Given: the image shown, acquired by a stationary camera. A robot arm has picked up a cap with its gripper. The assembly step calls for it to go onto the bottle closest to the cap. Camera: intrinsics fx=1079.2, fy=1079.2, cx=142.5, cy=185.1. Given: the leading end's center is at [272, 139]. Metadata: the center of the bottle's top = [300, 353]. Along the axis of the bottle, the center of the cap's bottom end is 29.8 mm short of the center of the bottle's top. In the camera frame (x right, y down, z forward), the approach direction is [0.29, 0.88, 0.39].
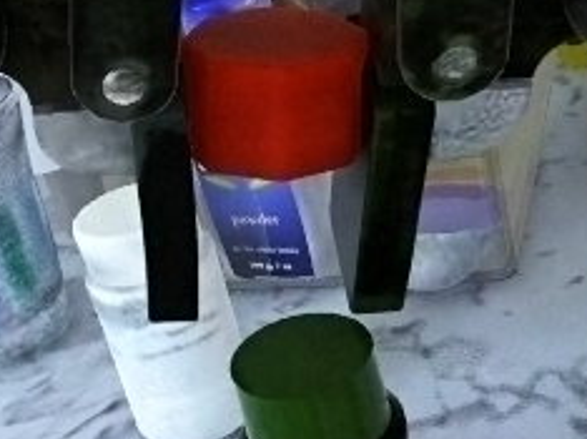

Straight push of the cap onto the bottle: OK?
No. Swing the cap's rear end 13° left and 3° to the far side, pivoting on its leading end. Move the cap 4.0 mm left and 4.7 mm to the near side. Then guide it straight on.

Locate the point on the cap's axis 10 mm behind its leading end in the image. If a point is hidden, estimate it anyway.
[272, 67]

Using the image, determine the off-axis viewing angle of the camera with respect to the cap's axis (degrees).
65

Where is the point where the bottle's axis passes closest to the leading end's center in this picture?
[246, 161]

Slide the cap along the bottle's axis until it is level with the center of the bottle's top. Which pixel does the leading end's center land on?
[323, 328]
